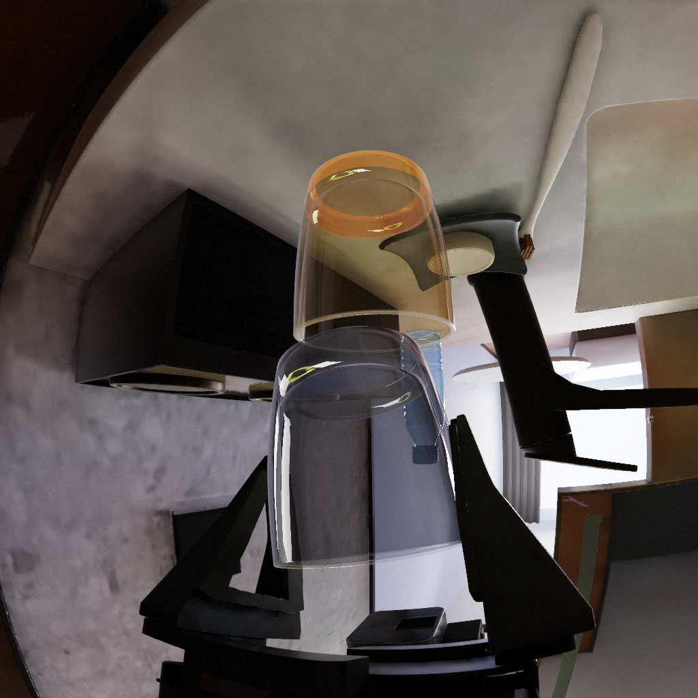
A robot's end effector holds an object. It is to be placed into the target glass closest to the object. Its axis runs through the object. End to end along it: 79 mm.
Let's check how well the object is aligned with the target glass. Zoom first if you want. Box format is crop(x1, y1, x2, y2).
crop(250, 210, 600, 560)
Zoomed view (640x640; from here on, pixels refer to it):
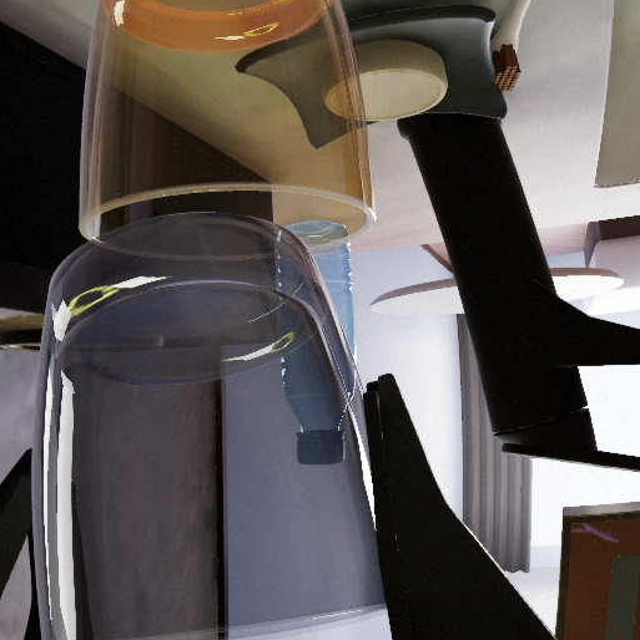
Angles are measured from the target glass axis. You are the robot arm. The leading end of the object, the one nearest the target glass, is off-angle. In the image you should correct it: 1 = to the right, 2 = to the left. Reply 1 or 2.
1
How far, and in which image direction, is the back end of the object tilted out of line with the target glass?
6° to the right
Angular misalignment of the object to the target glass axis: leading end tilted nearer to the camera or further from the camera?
further
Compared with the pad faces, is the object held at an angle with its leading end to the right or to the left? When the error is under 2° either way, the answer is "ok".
ok
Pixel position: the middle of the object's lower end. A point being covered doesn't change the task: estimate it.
(182, 285)
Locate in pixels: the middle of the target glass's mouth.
(227, 232)
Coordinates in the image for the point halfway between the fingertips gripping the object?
(200, 433)
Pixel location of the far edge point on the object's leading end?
(191, 338)
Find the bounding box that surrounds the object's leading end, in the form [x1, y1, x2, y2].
[49, 206, 312, 340]
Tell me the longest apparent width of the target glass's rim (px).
281
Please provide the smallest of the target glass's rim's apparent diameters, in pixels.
68
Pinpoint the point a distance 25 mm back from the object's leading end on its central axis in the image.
(195, 385)
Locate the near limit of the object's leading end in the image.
(169, 208)
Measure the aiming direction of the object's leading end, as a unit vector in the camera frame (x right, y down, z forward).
[-0.11, -0.84, 0.52]
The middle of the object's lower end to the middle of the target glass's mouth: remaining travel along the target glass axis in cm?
1.3 cm
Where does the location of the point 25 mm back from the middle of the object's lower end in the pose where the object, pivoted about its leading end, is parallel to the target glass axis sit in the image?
(184, 392)
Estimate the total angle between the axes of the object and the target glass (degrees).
21
